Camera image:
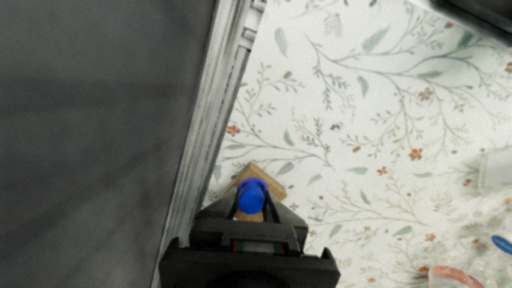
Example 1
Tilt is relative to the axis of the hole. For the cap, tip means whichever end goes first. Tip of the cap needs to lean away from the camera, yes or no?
No

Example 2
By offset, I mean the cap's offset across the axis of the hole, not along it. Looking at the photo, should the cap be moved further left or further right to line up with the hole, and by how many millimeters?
Further right, 2.5 mm

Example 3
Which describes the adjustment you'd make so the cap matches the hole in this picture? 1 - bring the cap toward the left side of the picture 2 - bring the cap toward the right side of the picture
2
